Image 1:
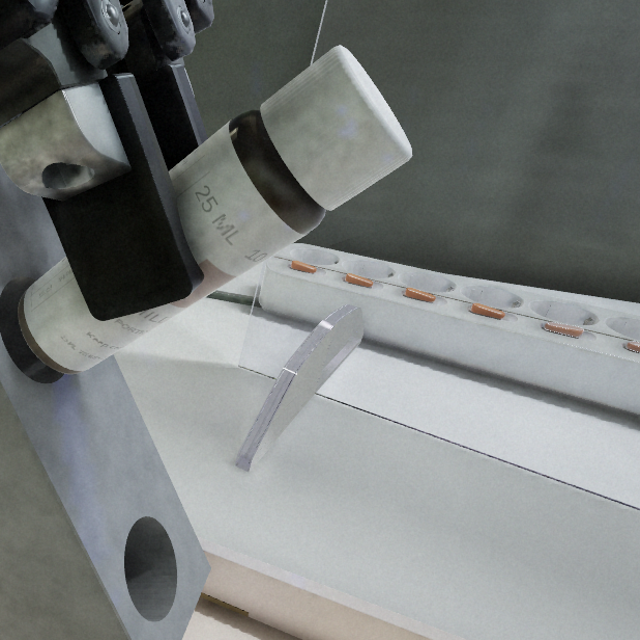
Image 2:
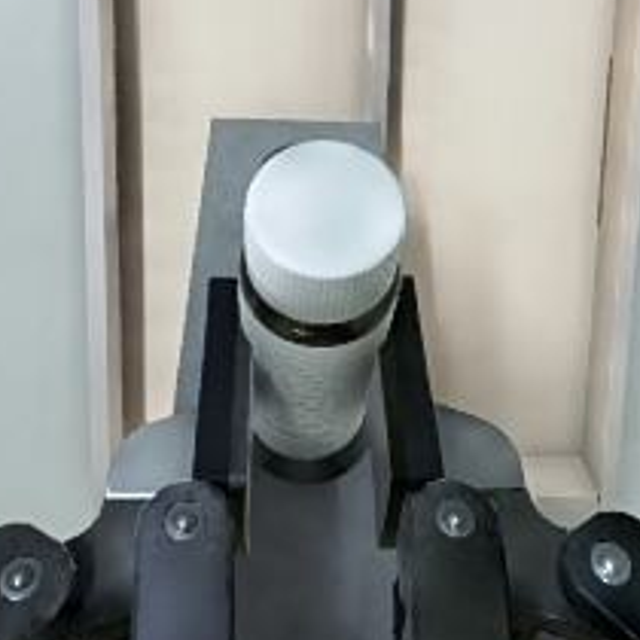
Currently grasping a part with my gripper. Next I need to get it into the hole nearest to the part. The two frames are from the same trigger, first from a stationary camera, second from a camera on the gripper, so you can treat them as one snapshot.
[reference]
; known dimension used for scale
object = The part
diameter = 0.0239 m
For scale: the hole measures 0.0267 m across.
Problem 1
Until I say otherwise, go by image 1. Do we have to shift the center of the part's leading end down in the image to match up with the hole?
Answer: No
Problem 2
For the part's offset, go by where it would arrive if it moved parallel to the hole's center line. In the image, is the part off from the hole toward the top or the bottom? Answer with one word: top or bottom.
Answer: bottom
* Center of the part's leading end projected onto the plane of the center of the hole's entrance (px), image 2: [305, 412]
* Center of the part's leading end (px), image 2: [305, 402]
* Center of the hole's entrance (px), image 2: [307, 421]
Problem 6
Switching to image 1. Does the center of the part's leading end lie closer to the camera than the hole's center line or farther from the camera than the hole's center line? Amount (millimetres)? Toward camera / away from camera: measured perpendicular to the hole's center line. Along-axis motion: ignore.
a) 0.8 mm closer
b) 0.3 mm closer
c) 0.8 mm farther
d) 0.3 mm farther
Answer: c
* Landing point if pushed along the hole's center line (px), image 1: [41, 336]
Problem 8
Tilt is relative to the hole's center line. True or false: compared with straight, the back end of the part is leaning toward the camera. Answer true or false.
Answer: true
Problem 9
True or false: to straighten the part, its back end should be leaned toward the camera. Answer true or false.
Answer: false
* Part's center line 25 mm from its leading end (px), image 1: [129, 277]
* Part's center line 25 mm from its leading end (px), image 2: [310, 356]
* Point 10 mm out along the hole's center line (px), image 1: [69, 317]
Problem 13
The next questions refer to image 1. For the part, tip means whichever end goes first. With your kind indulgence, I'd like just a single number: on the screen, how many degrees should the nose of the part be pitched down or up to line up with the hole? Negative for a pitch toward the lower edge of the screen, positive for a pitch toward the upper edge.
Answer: +13°
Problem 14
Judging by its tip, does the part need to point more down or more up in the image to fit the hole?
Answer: up
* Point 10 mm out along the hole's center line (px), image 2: [309, 394]
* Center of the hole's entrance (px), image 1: [37, 329]
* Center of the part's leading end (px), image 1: [53, 332]
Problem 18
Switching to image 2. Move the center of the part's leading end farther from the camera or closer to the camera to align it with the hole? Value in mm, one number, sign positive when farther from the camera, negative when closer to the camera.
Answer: -2.0
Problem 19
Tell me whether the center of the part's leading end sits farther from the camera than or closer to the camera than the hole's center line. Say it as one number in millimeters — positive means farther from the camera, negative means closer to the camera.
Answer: 2.0
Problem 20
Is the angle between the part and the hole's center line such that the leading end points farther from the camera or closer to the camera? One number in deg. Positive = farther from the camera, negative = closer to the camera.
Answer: 13
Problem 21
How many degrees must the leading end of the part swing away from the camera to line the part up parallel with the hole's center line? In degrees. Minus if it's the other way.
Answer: -13
